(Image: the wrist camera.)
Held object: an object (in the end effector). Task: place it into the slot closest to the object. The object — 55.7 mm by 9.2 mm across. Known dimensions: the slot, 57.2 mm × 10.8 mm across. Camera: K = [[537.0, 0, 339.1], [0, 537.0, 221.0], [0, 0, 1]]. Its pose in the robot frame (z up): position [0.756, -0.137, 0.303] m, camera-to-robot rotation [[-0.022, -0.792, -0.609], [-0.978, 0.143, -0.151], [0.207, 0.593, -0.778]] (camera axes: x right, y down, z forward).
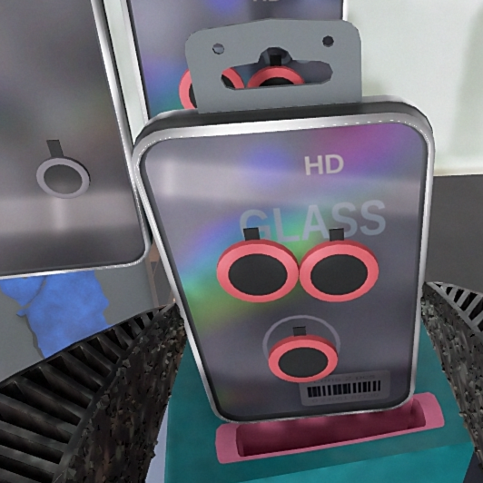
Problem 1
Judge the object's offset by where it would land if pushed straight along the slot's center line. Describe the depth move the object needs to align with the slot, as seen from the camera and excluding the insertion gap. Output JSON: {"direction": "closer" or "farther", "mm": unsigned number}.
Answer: {"direction": "farther", "mm": 1.3}
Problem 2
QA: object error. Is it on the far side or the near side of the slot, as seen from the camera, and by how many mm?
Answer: Near side, 1.3 mm
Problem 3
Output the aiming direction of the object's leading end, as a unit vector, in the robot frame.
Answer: [-1.00, -0.02, -0.02]
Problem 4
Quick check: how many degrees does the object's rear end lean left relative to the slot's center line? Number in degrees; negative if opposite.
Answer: 4
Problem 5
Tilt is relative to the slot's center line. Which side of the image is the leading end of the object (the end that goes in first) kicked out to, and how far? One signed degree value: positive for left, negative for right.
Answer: -4°
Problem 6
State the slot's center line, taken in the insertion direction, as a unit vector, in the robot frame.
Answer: [-1.00, 0.06, 0.00]
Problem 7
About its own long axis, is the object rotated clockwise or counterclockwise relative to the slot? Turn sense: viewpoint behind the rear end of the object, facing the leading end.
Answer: Clockwise
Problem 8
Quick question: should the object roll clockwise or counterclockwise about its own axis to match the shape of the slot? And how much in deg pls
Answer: 7° counterclockwise
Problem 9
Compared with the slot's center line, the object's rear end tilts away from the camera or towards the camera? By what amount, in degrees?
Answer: 2° towards
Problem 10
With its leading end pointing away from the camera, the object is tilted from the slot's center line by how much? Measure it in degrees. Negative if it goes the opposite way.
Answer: 2
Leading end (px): (315, 405)
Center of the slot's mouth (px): (332, 426)
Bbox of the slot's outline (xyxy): [235, 398, 423, 456]
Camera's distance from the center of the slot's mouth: 17.2 cm
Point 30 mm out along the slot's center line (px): (336, 361)
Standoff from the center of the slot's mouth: 11.9 mm
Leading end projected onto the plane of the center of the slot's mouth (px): (315, 429)
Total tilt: 5°
